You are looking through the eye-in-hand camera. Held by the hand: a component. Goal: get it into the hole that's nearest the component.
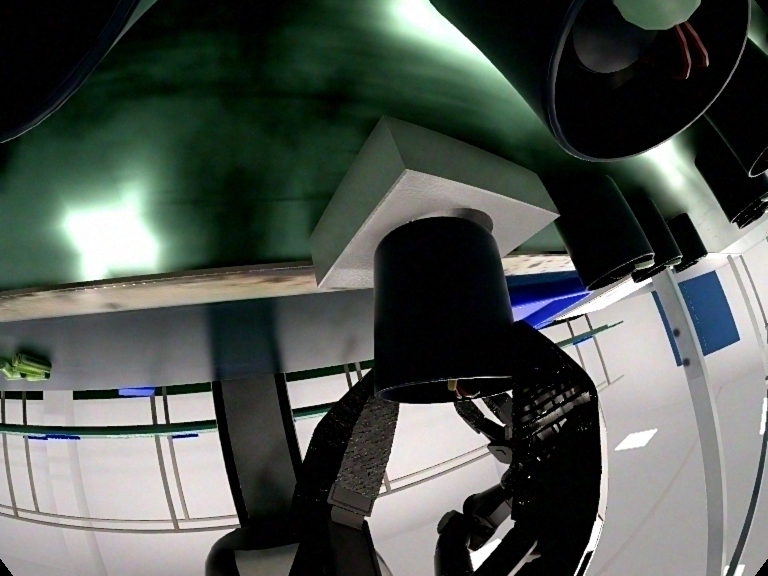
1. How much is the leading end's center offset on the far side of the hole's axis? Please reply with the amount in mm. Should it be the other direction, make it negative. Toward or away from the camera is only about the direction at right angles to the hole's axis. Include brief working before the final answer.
Leading end at (435, 254), hole at (435, 246)
Gap along the axis ≈ 7.3 mm
Pushed straight in, it lands at (431, 242)
Its miss has a component of 4.5 px closer to the camera
Scale that way ≈ 0.84 px/mm
Offset = 4.5 / 0.84 = 5.4 mm
Answer: -5.4

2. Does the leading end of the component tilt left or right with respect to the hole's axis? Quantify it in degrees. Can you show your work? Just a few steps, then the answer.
Leading end at (435, 254)
50 mm back along its center line: (446, 351)
If it were straight, that would be at (467, 350)
The difference has a component of 20.0 px left
At about 2.23 px/mm, that's 20.0 / 2.23 = 9.0 mm
Its rear end leans asin(9.0 / 50) = 10° that way, so its leading end points right
Answer: Right, 10°

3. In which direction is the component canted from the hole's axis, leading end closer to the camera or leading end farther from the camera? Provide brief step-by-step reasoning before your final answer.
If it were straight, the component would be seen about 66° from end-on
It's seen about 57° from end-on
Its rear end leans 66 - 57 = 9° closer to the camera, so its leading end points farther from the camera
Answer: Farther
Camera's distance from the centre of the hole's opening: 17.2 cm
